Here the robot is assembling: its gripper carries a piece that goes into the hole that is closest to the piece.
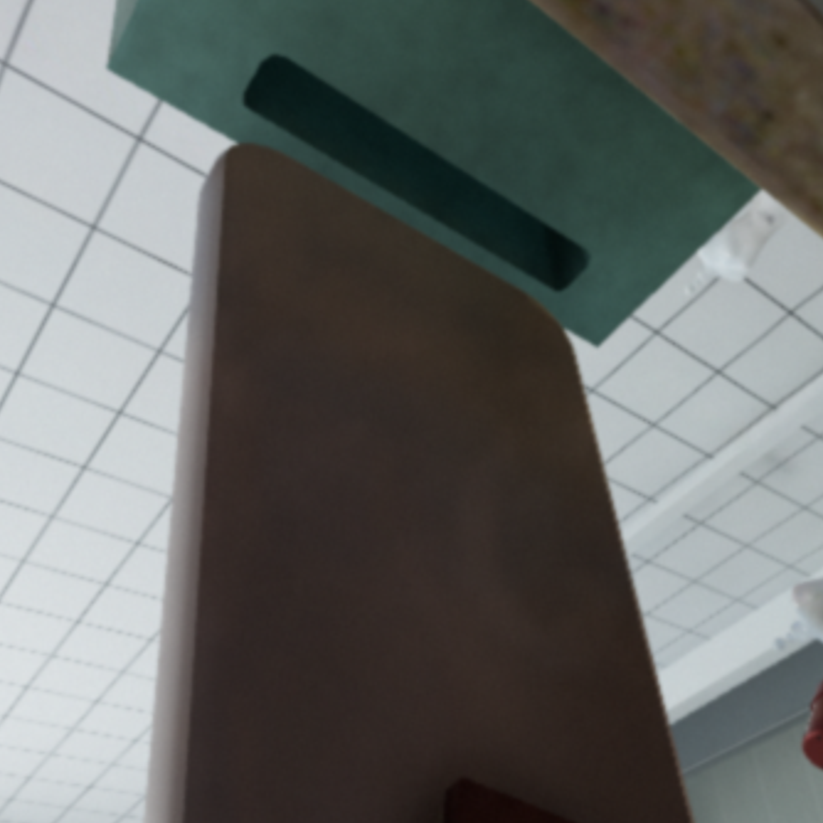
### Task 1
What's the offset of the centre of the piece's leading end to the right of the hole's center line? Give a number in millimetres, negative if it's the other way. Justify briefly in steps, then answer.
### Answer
Leading end at [400, 245], hole at [435, 187]
Gap along the axis ≈ 14.2 mm
Pushed straight in, it lands at [395, 201]
Its miss has a component of 40.9 px left
Scale that way ≈ 4.8 px/mm
Offset = 40.9 / 4.8 = 8.5 mm
Answer: -8.5
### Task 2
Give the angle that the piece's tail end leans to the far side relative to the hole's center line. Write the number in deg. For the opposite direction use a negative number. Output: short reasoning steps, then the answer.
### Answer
If it were straight, the piece would be seen about 38° from end-on
It's seen about 34° from end-on
Its tail end leans 38 - 34 = 4° to the near side, so its leading end points to the far side
Answer: -4
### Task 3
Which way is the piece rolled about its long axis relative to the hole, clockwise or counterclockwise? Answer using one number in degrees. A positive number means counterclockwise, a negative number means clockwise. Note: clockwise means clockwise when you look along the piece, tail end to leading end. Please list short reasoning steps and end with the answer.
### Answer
Across its leading end, its midline runs from [248, 160] to [527, 316]
Matched to the hole, that would run from [250, 157] to [525, 318]
So it's rolled about 1° counterclockwise
Answer: 1
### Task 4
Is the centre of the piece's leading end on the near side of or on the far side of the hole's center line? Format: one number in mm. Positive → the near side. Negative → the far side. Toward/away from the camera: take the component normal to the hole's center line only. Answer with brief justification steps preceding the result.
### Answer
Leading end at [400, 245], hole at [435, 187]
Gap along the axis ≈ 14.2 mm
Pushed straight in, it lands at [395, 201]
Its miss has a component of 10.4 px to the far side
Scale that way ≈ 4.28 px/mm
Offset = 10.4 / 4.28 = 2.4 mm
Answer: -2.4
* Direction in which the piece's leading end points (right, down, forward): [-0.15, -0.81, 0.57]
